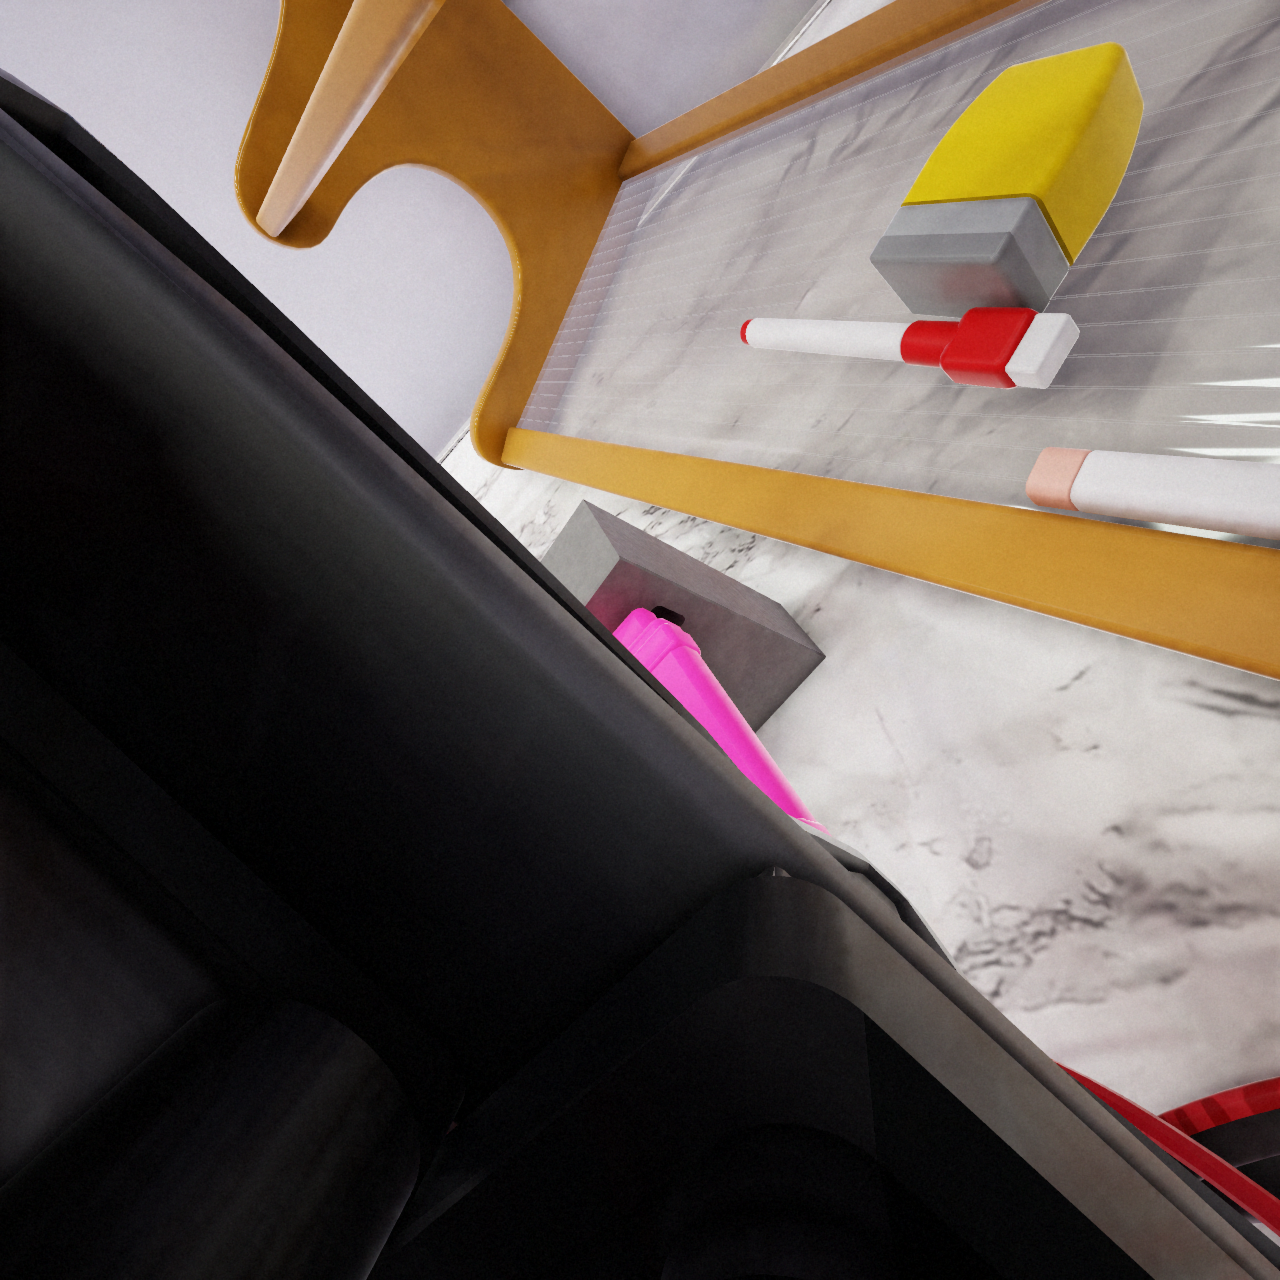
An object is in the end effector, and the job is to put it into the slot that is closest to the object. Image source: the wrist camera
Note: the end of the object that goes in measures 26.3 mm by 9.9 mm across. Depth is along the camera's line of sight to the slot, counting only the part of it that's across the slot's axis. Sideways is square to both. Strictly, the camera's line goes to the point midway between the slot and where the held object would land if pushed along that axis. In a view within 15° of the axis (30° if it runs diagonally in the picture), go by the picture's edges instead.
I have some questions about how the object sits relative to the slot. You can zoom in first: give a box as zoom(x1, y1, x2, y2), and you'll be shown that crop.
zoom(490, 530, 730, 770)
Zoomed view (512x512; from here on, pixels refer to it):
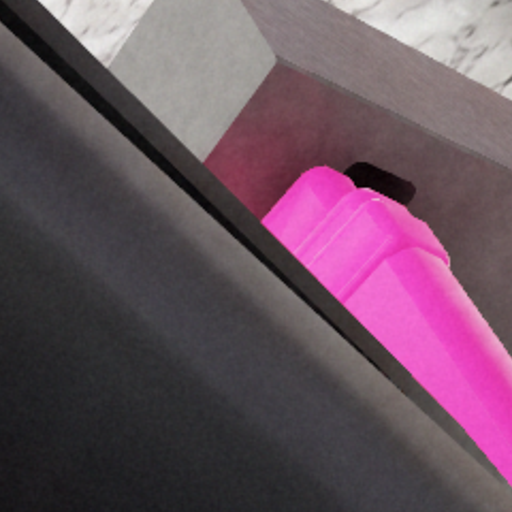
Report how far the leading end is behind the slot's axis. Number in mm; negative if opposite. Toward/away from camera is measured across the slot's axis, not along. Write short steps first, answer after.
Leading end at [279, 221], slot at [320, 258]
Gap along the axis ≈ 1.1 mm
Pushed straight in, it lands at [275, 215]
Its miss has a component of 59.6 px toward the viewer
Scale that way ≈ 6.09 px/mm
Offset = 59.6 / 6.09 = 9.8 mm
Answer: -9.8
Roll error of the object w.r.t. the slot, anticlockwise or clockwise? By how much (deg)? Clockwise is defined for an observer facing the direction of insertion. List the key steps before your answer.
Across its leading end, its midline runs from [229, 277] to [330, 163]
Matched to the slot, that would run from [234, 279] to [325, 161]
So it's rolled about 5° clockwise
Answer: 5° clockwise
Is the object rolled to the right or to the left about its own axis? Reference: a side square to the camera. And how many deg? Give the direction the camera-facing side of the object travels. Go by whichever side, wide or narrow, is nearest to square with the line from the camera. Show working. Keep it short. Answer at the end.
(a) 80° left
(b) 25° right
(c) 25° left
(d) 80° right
Across its leading end, its midline runs from [229, 277] to [330, 163]
Square to the camera, that would run from [210, 262] to [347, 180]
So it's rolled about 25° to the left
Answer: c
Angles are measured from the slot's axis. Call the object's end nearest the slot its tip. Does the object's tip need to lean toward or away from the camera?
It needs to lean away from the camera.
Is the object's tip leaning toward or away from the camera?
It's leaning toward the camera.
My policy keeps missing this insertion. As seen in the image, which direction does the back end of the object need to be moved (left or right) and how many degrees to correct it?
Left, 2 degrees
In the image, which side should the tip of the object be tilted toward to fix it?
Right
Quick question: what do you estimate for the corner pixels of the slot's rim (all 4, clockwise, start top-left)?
[355, 157], [421, 187], [289, 350], [221, 329]
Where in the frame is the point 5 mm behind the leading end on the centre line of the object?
[296, 249]
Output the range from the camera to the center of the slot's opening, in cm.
16.9 cm
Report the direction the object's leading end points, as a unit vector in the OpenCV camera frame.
[-0.40, -0.63, 0.66]
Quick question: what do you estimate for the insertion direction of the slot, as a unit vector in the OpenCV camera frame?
[-0.35, -0.61, 0.71]
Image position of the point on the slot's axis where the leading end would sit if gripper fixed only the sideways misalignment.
[324, 264]
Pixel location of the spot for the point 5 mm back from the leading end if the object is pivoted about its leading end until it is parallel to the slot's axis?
[293, 248]
